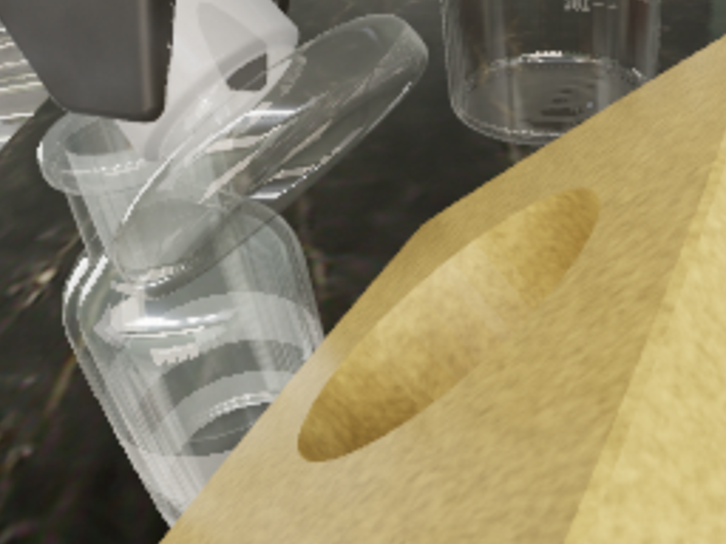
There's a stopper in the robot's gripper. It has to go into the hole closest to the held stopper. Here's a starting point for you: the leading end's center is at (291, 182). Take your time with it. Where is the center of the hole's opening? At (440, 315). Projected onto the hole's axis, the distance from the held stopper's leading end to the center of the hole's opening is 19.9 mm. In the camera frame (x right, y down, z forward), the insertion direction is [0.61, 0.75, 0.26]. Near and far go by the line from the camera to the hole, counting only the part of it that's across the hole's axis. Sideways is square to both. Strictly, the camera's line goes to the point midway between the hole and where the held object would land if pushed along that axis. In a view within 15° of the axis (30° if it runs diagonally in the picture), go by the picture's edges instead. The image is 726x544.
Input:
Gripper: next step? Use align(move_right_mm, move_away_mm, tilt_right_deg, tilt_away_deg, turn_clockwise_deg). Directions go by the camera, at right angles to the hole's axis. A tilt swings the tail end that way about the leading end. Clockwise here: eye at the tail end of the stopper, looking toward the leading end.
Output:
align(2.5, -2.3, 0, -6, 0)
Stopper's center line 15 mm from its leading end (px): (201, 70)
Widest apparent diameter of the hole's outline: 396 px
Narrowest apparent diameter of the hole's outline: 101 px
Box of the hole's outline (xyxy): [297, 188, 600, 462]
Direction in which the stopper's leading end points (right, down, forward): [0.64, 0.76, 0.16]
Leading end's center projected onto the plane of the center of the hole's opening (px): (419, 328)
